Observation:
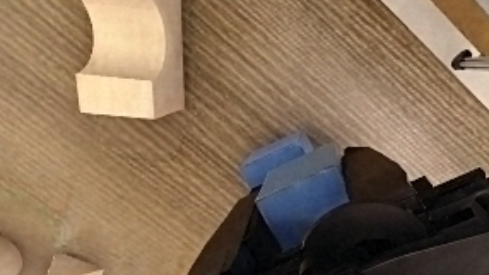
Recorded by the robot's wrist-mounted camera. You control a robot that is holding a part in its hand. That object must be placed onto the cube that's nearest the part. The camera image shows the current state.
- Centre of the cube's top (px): [285, 185]
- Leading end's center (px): [316, 187]
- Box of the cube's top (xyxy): [237, 139, 331, 227]
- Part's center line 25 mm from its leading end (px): [314, 215]
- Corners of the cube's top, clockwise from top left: [237, 169], [299, 139], [331, 200], [271, 227]
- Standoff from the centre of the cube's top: 9 mm
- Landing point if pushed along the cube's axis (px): [317, 180]
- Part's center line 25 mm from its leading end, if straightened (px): [314, 213]
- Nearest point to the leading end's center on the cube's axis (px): [282, 192]

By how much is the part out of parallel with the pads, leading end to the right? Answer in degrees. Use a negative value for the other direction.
0

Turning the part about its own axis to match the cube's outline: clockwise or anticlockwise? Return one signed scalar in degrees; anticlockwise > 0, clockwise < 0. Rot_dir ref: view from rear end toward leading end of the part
0

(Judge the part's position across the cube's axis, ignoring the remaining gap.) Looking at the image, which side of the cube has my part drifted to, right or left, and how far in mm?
Right, 13 mm

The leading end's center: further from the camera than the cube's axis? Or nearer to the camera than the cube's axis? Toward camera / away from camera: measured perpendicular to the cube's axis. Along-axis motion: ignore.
Nearer
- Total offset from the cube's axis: 14 mm
